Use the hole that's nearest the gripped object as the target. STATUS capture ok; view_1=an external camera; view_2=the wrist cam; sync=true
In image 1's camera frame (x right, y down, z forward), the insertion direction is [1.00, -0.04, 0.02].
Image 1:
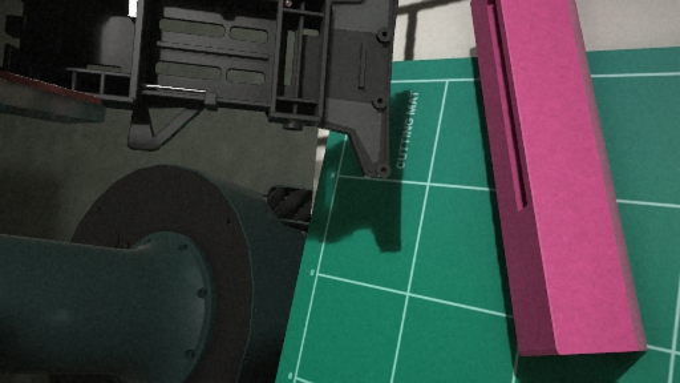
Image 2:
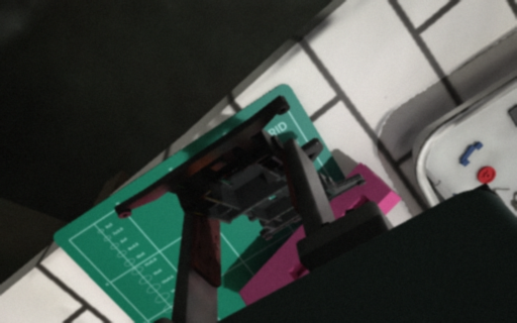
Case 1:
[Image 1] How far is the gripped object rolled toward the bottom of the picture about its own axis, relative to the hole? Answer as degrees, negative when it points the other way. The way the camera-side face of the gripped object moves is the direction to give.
15
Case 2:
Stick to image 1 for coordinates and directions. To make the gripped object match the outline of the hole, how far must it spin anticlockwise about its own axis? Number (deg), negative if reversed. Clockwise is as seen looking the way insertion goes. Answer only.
15
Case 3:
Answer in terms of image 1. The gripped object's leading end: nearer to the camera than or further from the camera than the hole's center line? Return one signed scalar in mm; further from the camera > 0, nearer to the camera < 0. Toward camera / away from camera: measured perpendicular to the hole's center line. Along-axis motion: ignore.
11
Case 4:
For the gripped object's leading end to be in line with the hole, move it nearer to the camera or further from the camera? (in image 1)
nearer
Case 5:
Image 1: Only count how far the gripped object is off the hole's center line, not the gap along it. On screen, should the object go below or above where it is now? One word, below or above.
below
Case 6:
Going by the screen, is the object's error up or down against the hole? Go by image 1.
The error is up on the screen.
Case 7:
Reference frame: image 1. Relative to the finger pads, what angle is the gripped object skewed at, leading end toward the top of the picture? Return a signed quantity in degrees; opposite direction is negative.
-1
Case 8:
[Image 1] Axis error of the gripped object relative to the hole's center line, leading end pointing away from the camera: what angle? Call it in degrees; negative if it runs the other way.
7
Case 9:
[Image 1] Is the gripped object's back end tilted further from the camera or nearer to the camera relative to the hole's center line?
nearer
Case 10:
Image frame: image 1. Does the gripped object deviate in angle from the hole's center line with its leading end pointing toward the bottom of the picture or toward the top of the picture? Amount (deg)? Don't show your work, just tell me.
down, 8°
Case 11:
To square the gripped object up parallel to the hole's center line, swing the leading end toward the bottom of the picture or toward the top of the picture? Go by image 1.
up
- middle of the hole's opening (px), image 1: (505, 95)
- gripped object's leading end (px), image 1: (395, 71)
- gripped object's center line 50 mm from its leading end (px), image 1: (256, 54)
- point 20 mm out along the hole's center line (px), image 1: (447, 97)
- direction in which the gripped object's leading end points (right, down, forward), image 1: [0.98, 0.08, 0.17]
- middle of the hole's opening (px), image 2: (328, 238)
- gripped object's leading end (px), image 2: (313, 209)
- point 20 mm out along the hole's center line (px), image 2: (315, 233)
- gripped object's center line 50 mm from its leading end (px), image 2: (285, 195)
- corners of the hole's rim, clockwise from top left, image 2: (362, 193), (371, 202), (295, 281), (288, 271)
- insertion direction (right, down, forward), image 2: [0.57, 0.31, 0.76]
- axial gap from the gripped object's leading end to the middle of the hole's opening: 37 mm
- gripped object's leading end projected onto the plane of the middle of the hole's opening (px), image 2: (336, 220)
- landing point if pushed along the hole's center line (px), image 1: (495, 67)
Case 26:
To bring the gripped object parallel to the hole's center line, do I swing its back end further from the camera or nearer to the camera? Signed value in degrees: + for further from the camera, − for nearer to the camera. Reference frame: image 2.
11
